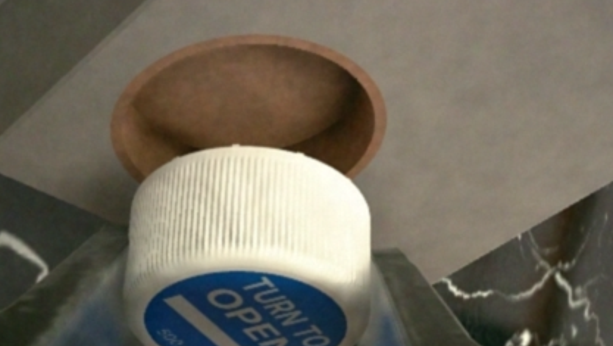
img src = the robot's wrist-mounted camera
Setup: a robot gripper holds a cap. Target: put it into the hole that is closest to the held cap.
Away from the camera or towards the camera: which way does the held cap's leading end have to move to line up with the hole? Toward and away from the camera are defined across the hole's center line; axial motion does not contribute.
Towards
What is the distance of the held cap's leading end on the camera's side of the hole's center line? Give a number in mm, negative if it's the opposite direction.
-9
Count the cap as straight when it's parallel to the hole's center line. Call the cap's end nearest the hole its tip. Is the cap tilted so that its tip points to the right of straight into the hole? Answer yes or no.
yes
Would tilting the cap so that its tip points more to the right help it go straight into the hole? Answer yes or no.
no
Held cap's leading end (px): (251,218)
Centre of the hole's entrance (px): (249,132)
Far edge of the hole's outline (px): (255,207)
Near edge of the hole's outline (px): (243,44)
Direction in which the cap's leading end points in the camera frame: [0.02, -0.84, 0.54]
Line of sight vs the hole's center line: 50°
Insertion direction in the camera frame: [-0.08, -0.83, 0.54]
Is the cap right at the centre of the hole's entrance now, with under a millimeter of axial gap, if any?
No
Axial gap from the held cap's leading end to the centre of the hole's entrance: 6 mm
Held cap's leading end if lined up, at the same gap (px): (252,173)
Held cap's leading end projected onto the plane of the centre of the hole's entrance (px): (248,179)
